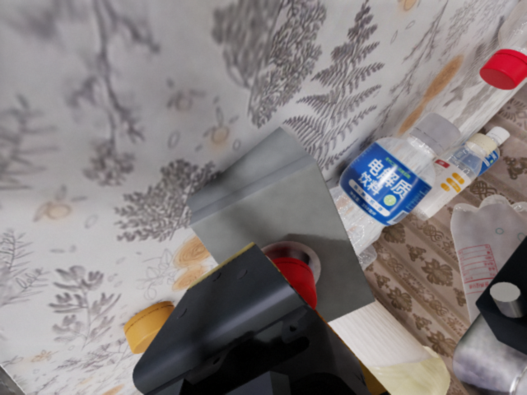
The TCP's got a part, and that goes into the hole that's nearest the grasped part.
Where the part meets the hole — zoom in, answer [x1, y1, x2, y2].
[230, 210, 360, 340]
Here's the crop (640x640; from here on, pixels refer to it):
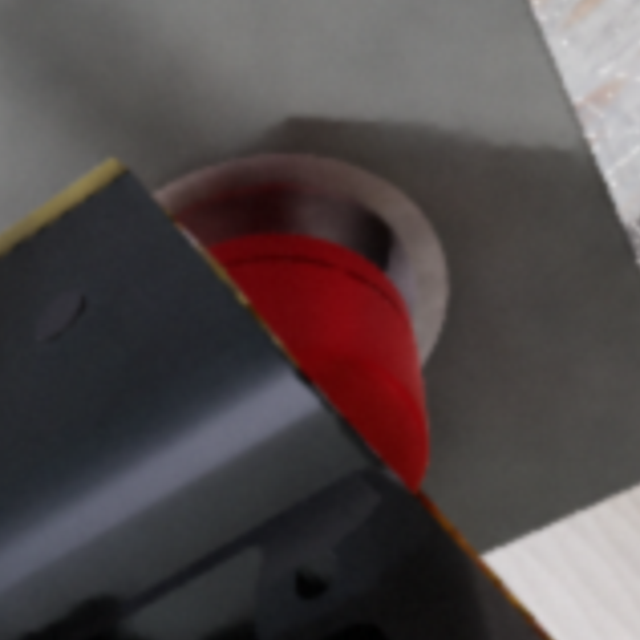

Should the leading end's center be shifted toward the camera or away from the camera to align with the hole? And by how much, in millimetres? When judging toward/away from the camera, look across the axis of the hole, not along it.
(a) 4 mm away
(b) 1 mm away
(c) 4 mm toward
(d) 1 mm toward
d

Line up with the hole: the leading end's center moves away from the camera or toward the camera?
toward

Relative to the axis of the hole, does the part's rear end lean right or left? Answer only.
left

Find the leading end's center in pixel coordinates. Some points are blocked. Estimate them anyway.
[277, 339]

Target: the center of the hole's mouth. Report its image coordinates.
[263, 314]

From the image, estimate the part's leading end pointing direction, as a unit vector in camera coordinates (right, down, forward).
[0.05, -0.44, 0.90]

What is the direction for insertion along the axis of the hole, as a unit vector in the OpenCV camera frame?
[-0.12, -0.40, 0.91]

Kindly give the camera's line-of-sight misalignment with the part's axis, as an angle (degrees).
43

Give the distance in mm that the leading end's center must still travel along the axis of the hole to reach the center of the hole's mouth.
3 mm

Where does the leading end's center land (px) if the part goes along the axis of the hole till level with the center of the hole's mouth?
[272, 322]

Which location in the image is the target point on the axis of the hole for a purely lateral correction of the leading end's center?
[268, 331]

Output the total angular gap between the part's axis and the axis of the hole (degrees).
10
